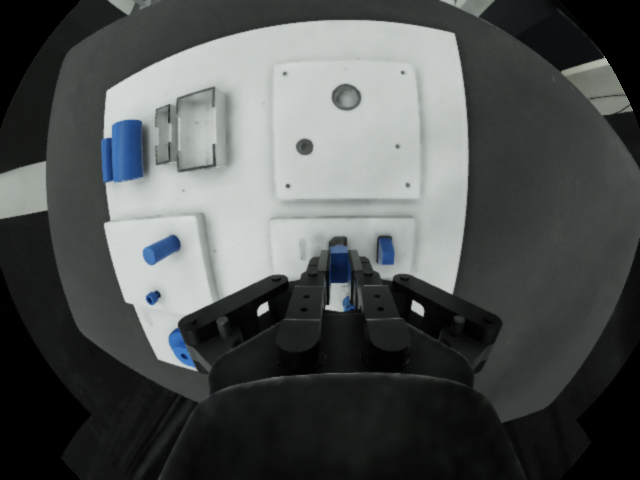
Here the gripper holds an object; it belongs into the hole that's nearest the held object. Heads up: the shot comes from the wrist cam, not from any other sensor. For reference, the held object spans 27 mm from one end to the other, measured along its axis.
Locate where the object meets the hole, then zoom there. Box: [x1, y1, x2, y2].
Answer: [290, 200, 390, 300]
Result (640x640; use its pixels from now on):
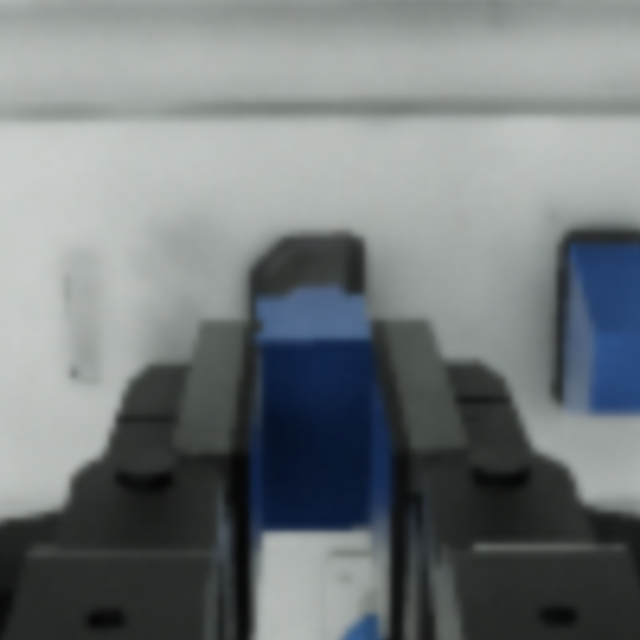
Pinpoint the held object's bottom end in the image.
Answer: (310, 357)
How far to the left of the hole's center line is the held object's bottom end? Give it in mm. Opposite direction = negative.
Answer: 0
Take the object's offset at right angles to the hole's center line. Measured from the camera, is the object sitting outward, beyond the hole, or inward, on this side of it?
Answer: Outward
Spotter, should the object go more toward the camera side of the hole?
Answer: Yes
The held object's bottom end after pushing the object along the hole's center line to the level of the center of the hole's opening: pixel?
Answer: (310, 342)
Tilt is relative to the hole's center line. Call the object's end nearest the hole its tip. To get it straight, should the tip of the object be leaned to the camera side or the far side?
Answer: Lean it 3° to the camera side.
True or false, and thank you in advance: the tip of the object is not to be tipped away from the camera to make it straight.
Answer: True
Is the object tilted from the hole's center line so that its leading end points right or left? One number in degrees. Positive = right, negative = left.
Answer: -1
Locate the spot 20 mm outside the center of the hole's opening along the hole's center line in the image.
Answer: (306, 383)
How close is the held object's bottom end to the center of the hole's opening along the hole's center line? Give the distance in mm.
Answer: 5 mm
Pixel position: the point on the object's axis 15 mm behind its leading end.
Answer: (312, 398)
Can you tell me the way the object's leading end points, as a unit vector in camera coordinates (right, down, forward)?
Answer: [0.06, -0.23, 0.97]
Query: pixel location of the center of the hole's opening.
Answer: (307, 323)
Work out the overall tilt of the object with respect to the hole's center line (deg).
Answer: 3°
